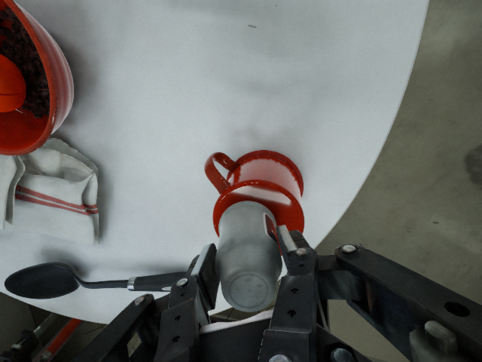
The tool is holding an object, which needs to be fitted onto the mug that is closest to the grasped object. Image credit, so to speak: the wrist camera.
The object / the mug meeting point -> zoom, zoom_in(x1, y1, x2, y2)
zoom_in(140, 120, 360, 340)
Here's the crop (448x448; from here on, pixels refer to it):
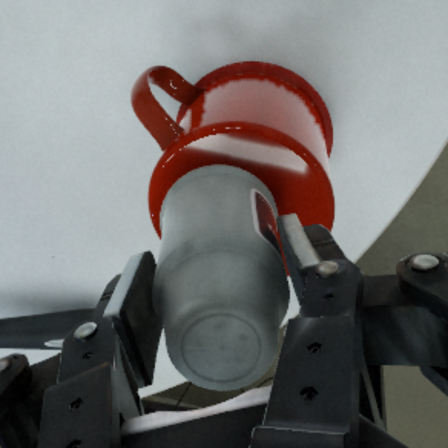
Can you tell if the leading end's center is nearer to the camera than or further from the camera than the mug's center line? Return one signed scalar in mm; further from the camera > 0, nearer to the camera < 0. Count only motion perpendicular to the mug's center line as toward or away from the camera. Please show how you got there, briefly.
Leading end at (218, 218), mug at (236, 213)
Gap along the axis ≈ 11.0 mm
Pushed straight on, it lands at (222, 203)
Its miss has a component of 7.0 px nearer to the camera
Scale that way ≈ 2.04 px/mm
Offset = 7.0 / 2.04 = 3.4 mm
Answer: -3.4
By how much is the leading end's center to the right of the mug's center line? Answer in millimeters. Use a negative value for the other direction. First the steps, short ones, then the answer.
Leading end at (218, 218), mug at (236, 213)
Gap along the axis ≈ 11.0 mm
Pushed straight on, it lands at (222, 203)
Its miss has a component of 15.9 px to the left
Scale that way ≈ 2.42 px/mm
Offset = 15.9 / 2.42 = 6.6 mm
Answer: -6.6
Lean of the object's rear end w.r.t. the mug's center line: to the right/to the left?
right
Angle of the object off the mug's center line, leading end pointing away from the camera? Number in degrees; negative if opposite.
10
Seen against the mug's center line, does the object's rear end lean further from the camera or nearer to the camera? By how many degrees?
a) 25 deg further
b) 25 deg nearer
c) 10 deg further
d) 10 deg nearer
d
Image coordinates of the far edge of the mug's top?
(221, 284)
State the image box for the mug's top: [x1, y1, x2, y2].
[148, 128, 331, 286]
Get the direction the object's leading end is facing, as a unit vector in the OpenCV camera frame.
[0.03, -0.24, 0.97]
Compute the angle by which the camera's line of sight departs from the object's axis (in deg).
26 deg
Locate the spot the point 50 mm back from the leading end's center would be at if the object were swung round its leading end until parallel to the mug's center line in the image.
(195, 315)
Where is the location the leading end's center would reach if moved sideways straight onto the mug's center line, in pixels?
(233, 229)
